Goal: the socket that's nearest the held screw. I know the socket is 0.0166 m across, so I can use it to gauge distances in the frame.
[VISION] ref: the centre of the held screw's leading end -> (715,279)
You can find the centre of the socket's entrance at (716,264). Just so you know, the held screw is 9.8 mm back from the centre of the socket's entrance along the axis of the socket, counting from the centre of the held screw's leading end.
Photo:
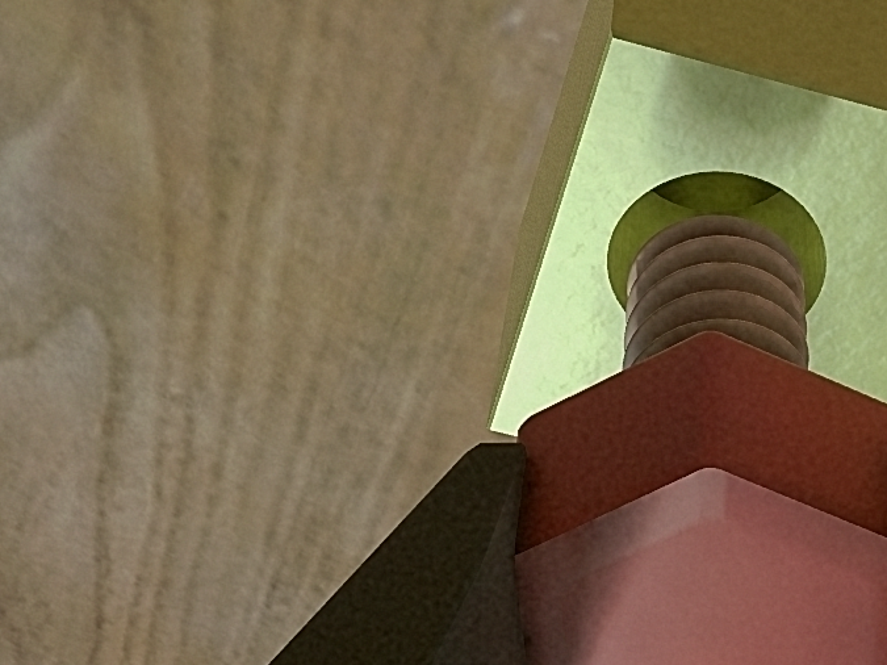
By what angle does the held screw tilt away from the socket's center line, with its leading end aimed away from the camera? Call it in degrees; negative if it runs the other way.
-1
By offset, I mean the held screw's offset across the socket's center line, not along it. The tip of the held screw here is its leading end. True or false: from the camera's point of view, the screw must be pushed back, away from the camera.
True
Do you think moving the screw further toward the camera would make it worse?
Yes
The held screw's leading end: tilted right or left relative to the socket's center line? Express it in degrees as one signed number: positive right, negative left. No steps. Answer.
0
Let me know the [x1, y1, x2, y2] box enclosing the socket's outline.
[607, 171, 825, 352]
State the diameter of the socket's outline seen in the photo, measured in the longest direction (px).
220 px
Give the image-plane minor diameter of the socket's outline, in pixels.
180 px
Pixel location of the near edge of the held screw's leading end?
(715,206)
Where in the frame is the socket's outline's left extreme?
(606,264)
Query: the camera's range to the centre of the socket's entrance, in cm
14.0 cm
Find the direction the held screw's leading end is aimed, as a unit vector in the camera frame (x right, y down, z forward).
[0.02, -0.52, 0.85]
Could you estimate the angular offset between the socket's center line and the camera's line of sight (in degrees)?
35°
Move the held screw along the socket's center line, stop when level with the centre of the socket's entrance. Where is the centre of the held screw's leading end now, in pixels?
(715,202)
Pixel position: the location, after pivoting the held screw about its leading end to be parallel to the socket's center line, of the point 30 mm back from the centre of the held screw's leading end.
(716,591)
